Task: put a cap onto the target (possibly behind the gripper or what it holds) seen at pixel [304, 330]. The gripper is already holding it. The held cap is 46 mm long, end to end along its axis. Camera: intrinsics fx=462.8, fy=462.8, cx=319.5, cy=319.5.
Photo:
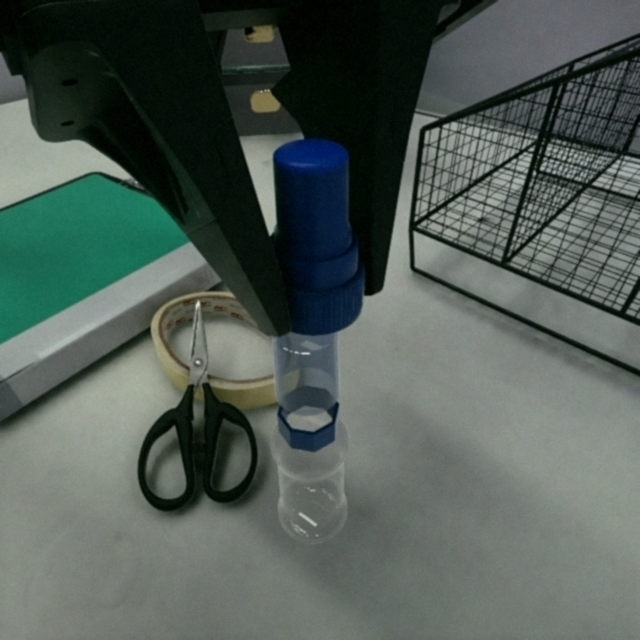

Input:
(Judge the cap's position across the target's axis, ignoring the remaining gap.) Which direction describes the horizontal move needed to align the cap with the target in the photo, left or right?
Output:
Left
